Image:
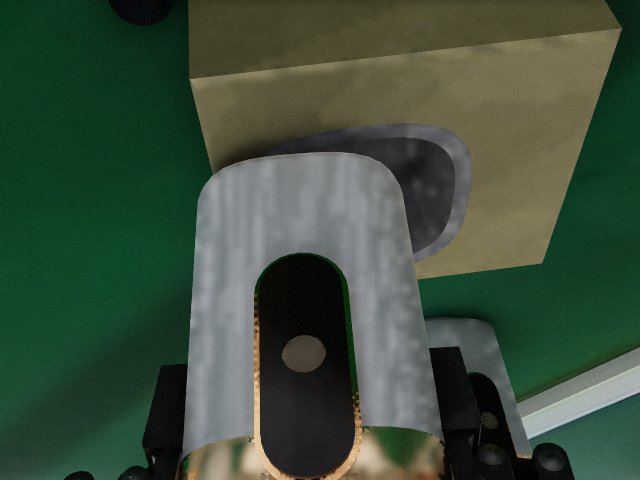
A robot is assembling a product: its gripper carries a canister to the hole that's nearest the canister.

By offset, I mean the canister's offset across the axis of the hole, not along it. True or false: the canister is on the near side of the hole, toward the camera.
True

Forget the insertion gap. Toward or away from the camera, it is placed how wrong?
Too much toward the camera

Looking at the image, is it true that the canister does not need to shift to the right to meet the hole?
No

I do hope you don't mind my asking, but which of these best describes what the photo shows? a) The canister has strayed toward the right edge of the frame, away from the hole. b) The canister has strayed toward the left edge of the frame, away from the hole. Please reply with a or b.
b

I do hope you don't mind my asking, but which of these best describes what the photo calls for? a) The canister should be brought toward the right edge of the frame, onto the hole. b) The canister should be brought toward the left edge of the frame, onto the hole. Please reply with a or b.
a

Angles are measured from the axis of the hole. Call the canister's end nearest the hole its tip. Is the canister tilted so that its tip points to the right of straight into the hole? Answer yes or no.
yes
